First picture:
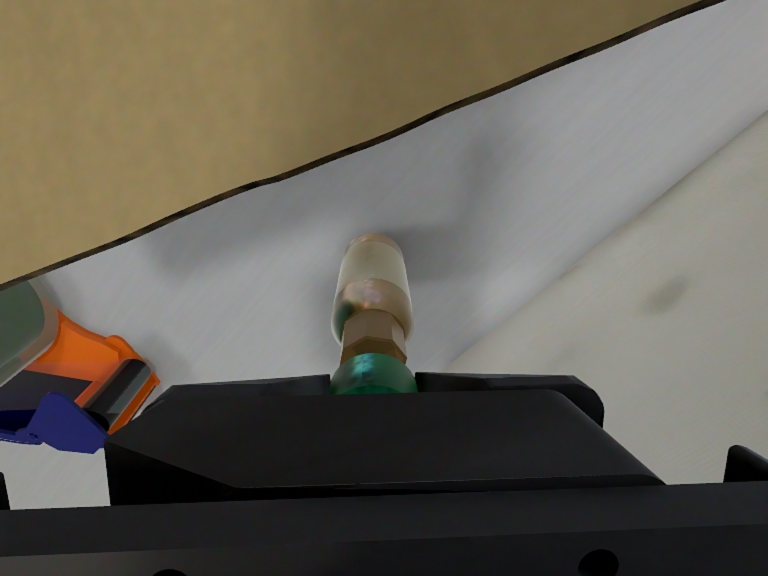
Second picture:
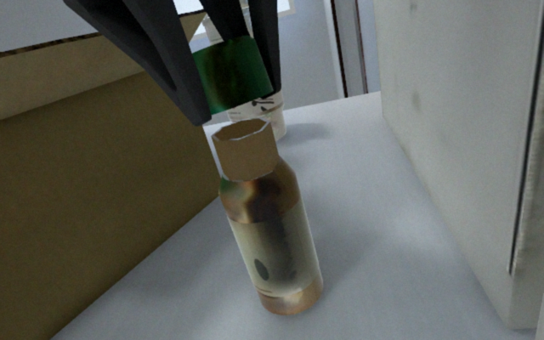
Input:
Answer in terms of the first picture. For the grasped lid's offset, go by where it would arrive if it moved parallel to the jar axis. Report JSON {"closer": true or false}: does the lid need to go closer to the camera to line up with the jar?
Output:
{"closer": true}

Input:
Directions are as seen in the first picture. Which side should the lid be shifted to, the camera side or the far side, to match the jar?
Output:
The camera side, 3.6 mm.

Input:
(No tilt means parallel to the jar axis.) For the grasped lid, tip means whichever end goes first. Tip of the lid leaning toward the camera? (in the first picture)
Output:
No
